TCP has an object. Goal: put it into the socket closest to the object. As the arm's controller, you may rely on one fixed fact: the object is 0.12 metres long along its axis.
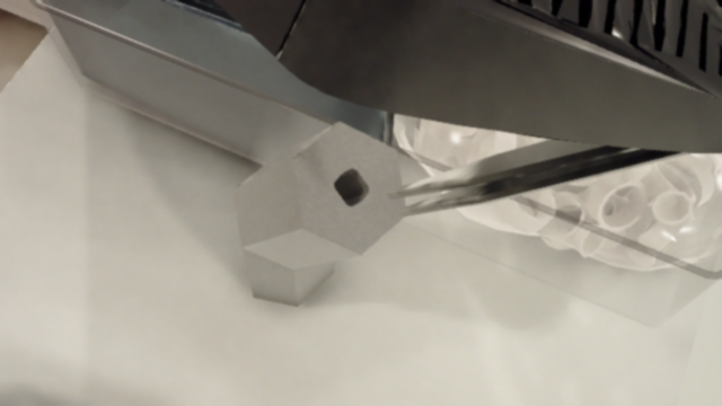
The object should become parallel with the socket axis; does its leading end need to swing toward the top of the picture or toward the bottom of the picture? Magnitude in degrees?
1 degree down
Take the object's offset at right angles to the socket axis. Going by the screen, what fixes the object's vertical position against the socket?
Bring it higher
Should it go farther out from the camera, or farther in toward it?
Farther out from the camera, 7.6 mm.
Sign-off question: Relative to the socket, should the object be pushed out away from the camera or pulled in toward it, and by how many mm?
Out away from the camera, 7.6 mm
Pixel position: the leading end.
(396, 203)
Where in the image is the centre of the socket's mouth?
(351, 187)
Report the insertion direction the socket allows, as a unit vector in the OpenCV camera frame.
[-0.44, 0.15, 0.89]
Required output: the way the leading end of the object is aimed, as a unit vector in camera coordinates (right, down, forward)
[-0.44, 0.13, 0.89]
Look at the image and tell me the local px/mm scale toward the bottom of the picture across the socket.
3.9
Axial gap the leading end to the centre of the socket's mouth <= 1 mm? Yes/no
no
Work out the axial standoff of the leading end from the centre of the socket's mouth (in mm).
32.0
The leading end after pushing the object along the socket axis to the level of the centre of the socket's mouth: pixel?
(335, 222)
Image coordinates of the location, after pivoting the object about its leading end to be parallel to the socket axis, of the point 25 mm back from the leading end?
(458, 184)
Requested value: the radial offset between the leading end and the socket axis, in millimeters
10.3
